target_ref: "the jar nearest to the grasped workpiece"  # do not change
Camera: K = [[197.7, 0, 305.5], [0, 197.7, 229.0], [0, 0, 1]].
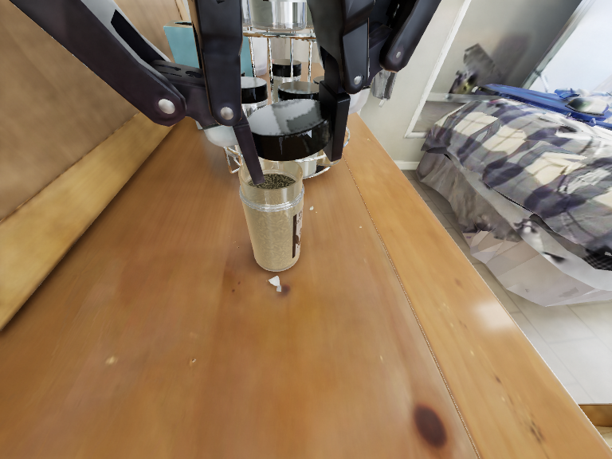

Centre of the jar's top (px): (271, 171)
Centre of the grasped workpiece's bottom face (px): (291, 139)
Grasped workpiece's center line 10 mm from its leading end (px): (288, 120)
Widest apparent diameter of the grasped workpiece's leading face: 80 px
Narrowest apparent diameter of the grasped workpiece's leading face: 38 px
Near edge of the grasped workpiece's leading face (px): (293, 160)
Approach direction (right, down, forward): [-0.06, 0.66, 0.75]
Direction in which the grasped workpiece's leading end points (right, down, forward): [0.12, 0.63, 0.77]
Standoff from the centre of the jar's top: 19.3 mm
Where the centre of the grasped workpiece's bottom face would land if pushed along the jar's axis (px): (291, 169)
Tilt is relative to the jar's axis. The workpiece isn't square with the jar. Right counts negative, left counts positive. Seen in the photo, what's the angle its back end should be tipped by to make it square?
-11°
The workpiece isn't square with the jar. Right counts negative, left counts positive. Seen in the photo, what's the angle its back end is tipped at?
11°
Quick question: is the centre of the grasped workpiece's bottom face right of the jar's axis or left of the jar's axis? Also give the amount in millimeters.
Right, 12.5 mm
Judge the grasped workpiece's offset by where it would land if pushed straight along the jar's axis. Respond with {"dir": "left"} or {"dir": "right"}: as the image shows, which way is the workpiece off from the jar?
{"dir": "right"}
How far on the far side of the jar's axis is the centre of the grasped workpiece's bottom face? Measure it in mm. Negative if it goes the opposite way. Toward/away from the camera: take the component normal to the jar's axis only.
1.8
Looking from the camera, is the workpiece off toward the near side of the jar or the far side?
Far side
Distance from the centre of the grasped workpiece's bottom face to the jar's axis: 12.6 mm
